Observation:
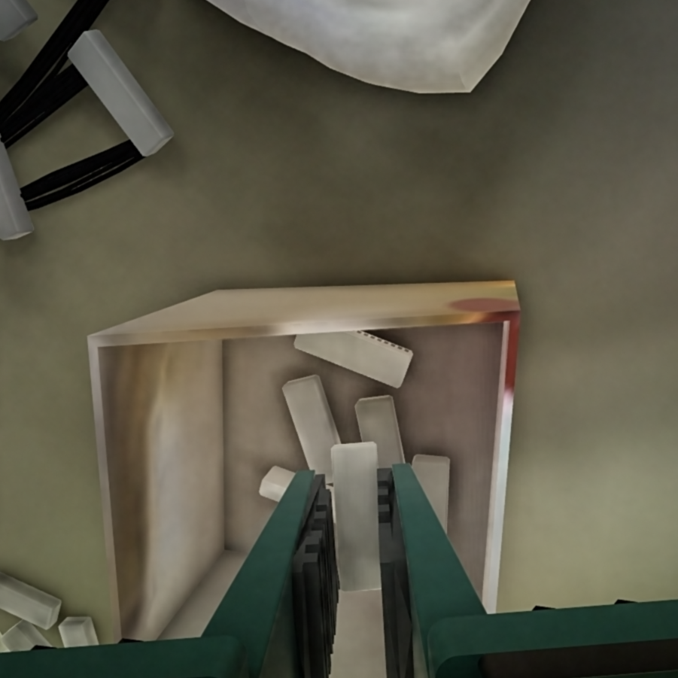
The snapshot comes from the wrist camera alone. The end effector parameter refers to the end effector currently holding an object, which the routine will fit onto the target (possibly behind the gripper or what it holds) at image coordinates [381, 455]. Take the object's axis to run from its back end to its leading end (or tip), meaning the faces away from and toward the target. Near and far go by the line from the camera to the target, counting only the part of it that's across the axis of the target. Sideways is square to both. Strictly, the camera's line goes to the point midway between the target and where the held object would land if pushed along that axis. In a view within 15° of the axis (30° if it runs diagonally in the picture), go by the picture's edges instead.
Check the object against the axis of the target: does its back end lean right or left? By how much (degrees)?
Right, 2 deg
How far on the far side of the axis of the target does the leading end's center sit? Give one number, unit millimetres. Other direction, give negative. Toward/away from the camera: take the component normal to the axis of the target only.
-1.2
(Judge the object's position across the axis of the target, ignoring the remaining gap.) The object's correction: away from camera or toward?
Away from the camera.
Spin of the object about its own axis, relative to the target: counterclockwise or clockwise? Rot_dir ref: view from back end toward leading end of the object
Clockwise
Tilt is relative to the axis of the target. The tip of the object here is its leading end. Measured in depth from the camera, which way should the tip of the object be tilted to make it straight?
Toward the camera
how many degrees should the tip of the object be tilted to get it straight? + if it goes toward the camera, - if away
+24°
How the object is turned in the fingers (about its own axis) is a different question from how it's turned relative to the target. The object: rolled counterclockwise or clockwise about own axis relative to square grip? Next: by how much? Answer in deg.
Counterclockwise, 1 deg
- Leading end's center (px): [359, 512]
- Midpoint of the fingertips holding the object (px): [357, 522]
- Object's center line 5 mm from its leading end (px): [358, 516]
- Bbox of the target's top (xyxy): [353, 399, 409, 507]
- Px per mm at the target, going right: 3.5
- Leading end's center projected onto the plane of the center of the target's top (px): [384, 452]
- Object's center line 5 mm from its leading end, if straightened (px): [354, 524]
